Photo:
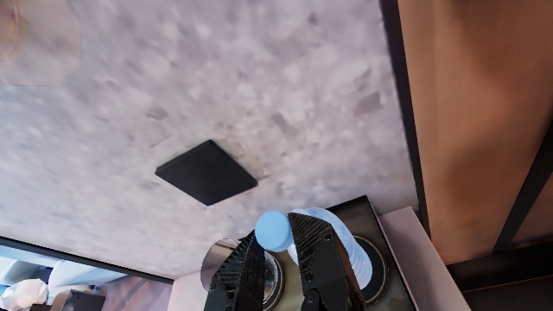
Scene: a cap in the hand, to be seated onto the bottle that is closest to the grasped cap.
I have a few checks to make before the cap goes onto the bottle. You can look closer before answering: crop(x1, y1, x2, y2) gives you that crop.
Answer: crop(240, 200, 340, 300)
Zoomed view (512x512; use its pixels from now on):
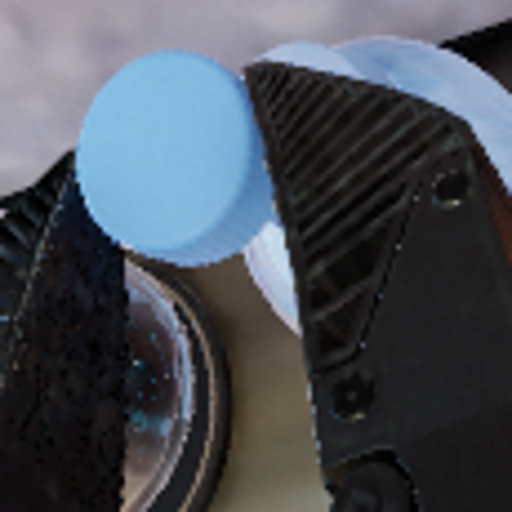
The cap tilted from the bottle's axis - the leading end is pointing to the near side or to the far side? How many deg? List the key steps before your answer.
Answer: If it were straight, the cap would be seen about 36° from end-on
It's seen about 27° from end-on
Its rear end leans 36 - 27 = 9° to the near side, so its leading end points to the far side
So: far side, 9°
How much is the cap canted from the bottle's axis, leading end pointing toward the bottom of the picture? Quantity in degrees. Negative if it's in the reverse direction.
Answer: -3
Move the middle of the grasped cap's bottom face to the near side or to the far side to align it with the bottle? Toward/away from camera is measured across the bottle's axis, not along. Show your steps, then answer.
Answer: Leading end at (197, 164), bottle at (291, 114)
Gap along the axis ≈ 6.3 mm
Pushed straight on, it lands at (216, 177)
Its miss has a component of 26.0 px to the far side
Scale that way ≈ 5.15 px/mm
Offset = 26.0 / 5.15 = 5.0 mm
So: near side
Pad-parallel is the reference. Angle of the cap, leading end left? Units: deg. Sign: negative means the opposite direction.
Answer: 0
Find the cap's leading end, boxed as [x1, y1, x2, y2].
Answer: [114, 70, 285, 265]
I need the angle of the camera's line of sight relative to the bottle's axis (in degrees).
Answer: 34°
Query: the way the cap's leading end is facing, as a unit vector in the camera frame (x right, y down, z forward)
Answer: [0.42, 0.47, 0.78]
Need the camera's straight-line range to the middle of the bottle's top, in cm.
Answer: 19.5 cm
